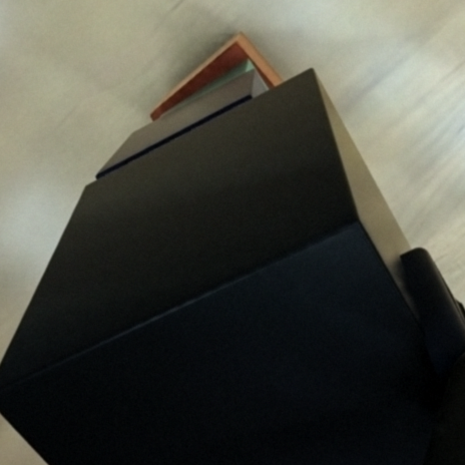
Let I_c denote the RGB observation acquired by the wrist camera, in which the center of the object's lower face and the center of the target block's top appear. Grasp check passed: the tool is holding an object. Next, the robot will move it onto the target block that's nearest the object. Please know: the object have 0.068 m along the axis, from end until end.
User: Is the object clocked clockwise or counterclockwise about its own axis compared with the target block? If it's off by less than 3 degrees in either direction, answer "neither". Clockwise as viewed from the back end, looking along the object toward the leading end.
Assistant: neither

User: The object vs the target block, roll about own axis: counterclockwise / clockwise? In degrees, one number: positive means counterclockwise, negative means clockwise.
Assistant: 1

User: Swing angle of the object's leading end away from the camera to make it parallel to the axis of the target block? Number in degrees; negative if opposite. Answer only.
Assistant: 10

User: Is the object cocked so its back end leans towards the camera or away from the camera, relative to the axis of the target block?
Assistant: away

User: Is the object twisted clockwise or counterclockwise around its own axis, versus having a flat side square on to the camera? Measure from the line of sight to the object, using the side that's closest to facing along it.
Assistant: counterclockwise

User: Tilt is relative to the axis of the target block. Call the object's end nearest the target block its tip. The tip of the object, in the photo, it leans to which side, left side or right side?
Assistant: left

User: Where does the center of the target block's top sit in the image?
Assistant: [214, 211]

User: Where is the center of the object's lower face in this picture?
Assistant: [257, 226]

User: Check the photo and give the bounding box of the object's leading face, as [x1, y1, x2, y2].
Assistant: [84, 66, 420, 358]

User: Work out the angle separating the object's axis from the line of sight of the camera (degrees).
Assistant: 33 degrees

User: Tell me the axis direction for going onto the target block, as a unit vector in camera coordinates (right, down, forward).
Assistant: [0.02, -0.20, 0.98]

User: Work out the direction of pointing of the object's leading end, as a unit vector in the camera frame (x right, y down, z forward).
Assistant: [-0.02, -0.37, 0.93]

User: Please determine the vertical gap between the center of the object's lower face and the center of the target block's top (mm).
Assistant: 8.7 mm

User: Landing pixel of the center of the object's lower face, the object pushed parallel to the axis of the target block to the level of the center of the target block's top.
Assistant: [258, 214]
